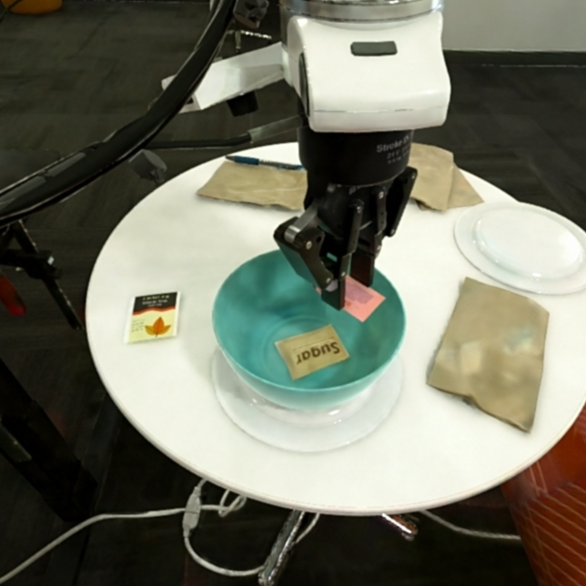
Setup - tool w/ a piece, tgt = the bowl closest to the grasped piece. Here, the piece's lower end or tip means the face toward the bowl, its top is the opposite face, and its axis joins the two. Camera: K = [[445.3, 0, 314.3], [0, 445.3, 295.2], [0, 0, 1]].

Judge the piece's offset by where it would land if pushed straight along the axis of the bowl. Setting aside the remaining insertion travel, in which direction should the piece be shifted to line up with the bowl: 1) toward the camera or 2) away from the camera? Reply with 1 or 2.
1
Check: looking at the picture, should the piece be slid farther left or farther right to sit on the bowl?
Farther left
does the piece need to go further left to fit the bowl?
yes
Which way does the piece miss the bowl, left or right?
right
